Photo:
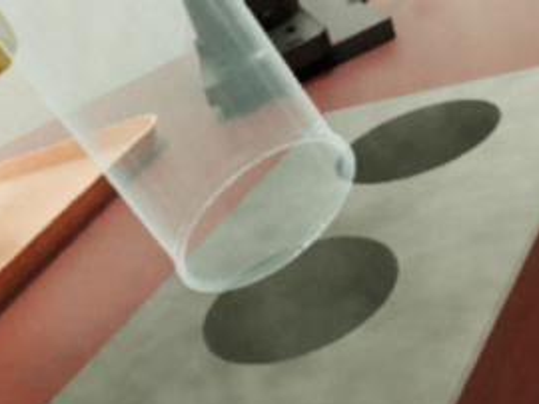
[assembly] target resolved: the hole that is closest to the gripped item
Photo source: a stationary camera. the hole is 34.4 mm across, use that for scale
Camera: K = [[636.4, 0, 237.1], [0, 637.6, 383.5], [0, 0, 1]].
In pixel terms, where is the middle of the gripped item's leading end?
(261, 213)

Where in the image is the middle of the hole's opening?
(295, 295)

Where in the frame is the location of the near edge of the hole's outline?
(318, 349)

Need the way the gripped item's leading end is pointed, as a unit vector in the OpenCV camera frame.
[0.56, 0.55, 0.62]

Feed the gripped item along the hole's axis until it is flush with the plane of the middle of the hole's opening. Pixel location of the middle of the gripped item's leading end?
(296, 294)

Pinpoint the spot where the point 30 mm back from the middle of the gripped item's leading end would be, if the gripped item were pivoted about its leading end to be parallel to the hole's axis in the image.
(173, 5)

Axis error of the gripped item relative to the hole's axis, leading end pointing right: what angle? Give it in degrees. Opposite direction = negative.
12

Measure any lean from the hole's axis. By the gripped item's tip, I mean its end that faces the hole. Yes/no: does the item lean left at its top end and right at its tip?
yes

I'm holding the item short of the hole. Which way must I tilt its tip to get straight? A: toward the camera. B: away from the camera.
A

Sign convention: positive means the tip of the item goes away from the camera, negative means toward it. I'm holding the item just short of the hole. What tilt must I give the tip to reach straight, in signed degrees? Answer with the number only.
-7
